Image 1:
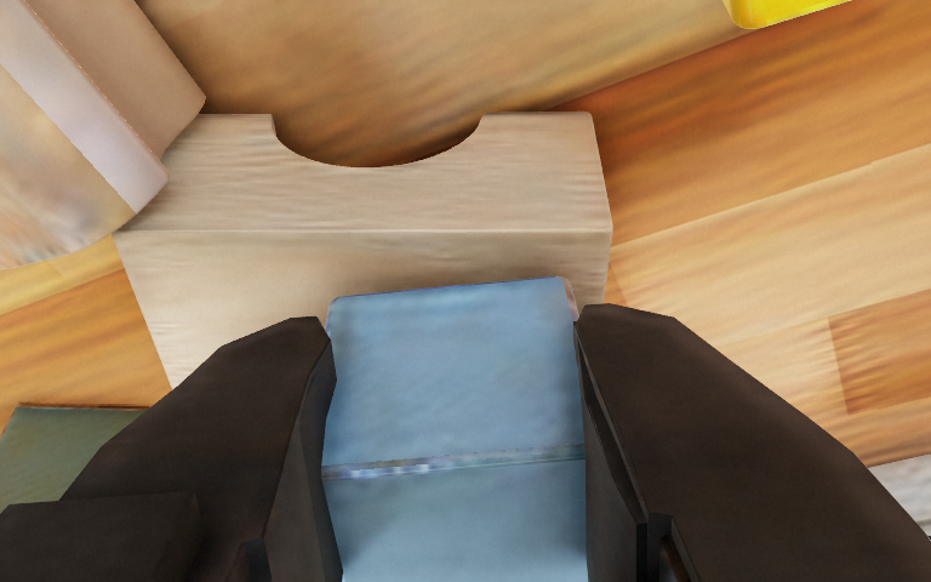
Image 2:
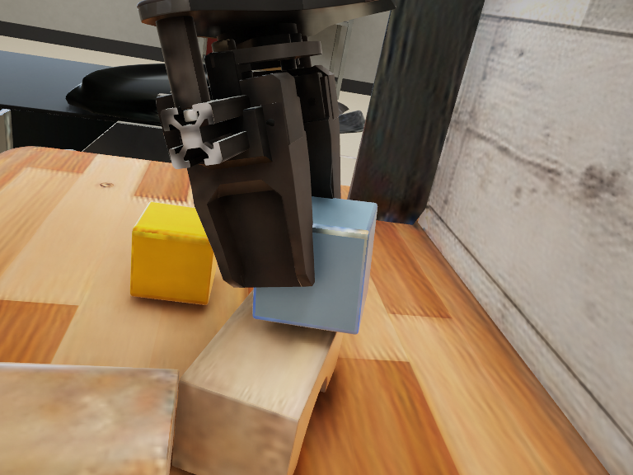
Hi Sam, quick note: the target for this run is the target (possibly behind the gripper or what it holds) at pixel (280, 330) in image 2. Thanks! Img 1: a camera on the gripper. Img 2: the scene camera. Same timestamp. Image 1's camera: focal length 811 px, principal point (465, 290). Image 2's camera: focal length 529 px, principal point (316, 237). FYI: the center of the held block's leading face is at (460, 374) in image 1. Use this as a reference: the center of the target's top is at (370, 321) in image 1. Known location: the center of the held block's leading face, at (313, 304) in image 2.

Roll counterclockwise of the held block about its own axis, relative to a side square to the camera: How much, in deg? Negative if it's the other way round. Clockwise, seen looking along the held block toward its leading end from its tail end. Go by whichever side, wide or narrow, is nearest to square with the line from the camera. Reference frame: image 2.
-8.8
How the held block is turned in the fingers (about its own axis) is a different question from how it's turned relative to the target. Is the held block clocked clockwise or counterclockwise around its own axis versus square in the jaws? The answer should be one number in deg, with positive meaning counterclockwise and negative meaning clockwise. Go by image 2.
1.4
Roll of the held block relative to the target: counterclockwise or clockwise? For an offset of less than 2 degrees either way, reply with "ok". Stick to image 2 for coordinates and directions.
Counterclockwise
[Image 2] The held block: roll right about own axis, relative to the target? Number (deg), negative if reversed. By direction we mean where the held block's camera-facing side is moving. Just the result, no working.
4.1
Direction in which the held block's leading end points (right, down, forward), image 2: [-0.07, 0.94, 0.34]
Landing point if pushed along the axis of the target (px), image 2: (311, 315)
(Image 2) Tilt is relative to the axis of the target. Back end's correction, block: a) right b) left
a
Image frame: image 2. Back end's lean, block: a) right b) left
b
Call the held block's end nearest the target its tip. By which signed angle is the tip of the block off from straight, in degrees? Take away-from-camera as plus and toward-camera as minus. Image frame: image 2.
-4.2°
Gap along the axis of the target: 3.9 mm
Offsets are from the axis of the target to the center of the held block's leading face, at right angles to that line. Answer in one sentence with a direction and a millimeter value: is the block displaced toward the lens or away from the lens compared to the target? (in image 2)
It is displaced 10.4 mm away from the lens.
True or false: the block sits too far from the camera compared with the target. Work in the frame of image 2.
True
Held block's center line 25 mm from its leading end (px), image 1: (465, 526)
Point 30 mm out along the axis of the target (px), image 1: (339, 521)
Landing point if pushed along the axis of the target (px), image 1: (460, 352)
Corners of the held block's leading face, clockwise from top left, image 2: (278, 278), (368, 291), (357, 337), (251, 320)
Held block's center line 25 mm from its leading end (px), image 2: (320, 224)
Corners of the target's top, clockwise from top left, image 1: (104, 231), (615, 229), (594, 396), (170, 396)
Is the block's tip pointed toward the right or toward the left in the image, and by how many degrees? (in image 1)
Toward the left, 2.0°
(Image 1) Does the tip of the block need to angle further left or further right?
Further right
